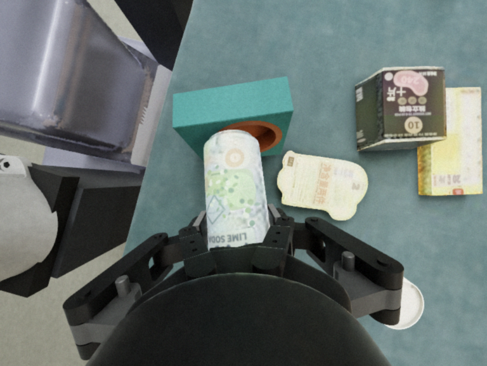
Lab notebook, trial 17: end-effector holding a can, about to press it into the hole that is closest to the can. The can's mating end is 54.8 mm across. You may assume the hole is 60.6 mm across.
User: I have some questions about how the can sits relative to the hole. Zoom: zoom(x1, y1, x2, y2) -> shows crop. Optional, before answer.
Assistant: zoom(100, 60, 310, 270)
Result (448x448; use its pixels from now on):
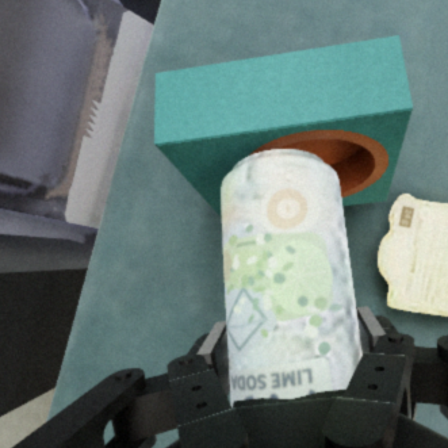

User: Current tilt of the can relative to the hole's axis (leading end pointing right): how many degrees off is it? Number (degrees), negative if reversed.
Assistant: -1

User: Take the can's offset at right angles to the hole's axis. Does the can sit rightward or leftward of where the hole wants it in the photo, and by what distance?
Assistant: Leftward, 17.0 mm

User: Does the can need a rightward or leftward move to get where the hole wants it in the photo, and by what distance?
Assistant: Rightward, 17.0 mm

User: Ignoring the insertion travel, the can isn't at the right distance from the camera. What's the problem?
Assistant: It's too close to the camera.

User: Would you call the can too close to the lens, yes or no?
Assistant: Yes
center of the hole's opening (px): x=314, y=173
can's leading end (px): x=279, y=173
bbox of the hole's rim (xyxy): [253, 138, 375, 199]
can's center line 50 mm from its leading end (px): x=288, y=276
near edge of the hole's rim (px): x=314, y=139
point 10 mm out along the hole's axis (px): x=316, y=191
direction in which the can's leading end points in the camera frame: [-0.10, -0.97, 0.24]
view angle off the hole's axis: 62°
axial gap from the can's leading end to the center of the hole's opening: 3.7 mm
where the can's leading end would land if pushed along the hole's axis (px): x=278, y=165
